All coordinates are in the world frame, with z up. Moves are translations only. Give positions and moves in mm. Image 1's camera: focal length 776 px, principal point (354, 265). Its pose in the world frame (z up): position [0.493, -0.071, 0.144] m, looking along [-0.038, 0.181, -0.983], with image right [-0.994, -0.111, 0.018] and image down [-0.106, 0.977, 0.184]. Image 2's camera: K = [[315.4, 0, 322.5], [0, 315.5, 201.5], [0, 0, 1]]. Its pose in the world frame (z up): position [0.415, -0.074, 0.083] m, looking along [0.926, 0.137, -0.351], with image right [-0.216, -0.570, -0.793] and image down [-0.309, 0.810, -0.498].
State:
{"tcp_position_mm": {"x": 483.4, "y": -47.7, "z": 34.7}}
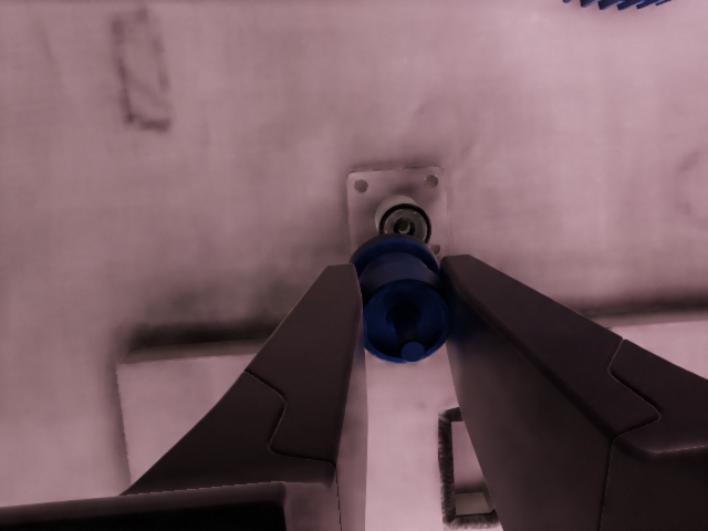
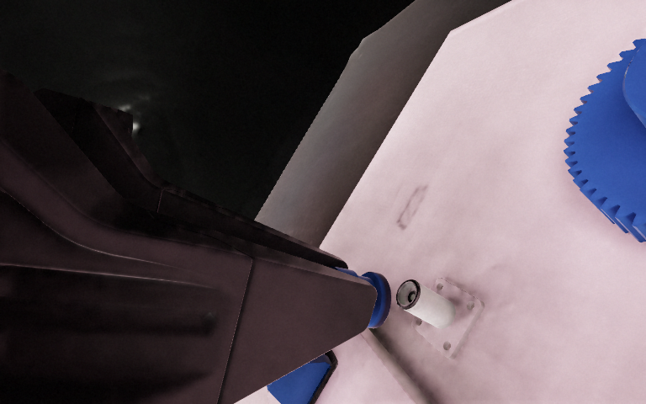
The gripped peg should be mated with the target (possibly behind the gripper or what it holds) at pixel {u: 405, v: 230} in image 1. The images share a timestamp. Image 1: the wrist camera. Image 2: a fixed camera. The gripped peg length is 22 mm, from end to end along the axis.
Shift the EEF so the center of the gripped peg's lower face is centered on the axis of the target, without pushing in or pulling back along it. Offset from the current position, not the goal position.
{"x": -1.7, "y": -6.3, "z": 0.0}
